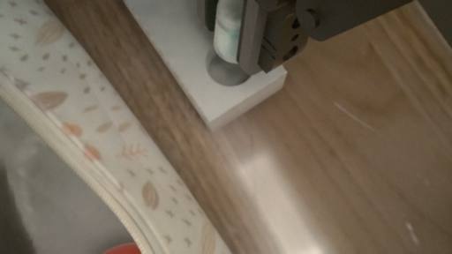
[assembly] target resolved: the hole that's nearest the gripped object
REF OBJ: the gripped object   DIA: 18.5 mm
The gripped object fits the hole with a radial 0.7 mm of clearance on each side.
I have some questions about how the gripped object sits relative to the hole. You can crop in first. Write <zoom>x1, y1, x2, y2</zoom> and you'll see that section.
<zoom>190, 0, 310, 120</zoom>
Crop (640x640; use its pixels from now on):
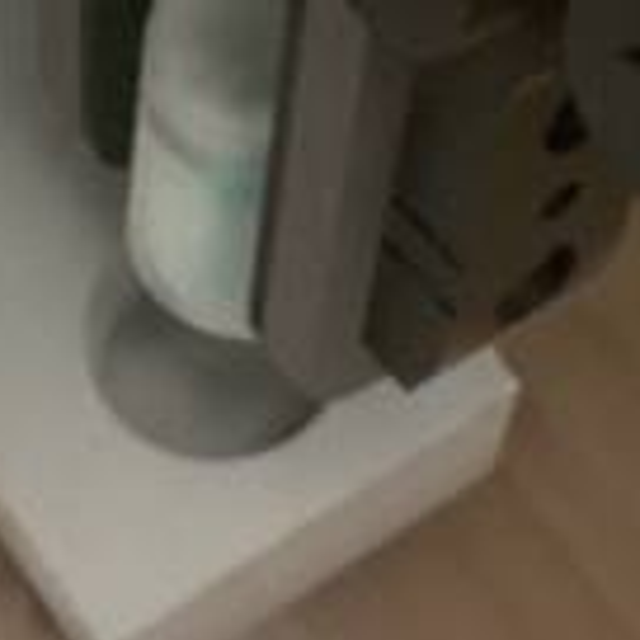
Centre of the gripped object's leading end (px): [259, 233]
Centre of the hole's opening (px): [216, 332]
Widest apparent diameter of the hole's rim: 268 px
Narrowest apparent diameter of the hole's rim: 252 px
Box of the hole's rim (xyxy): [82, 206, 350, 461]
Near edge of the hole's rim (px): [218, 461]
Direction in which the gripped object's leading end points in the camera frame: [-0.02, 0.47, 0.88]
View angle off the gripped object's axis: 39°
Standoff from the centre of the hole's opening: 8.8 mm
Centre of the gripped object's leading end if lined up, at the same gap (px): [214, 288]
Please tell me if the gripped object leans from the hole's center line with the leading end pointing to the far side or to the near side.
Near side
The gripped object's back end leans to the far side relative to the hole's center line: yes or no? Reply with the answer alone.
Yes
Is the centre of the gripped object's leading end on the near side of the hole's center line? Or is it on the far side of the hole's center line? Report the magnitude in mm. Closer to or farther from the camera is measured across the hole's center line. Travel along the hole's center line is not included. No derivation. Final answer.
Far side, 4.0 mm
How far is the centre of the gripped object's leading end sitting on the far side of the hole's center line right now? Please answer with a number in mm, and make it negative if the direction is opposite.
4.0
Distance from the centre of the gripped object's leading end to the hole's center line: 5.2 mm
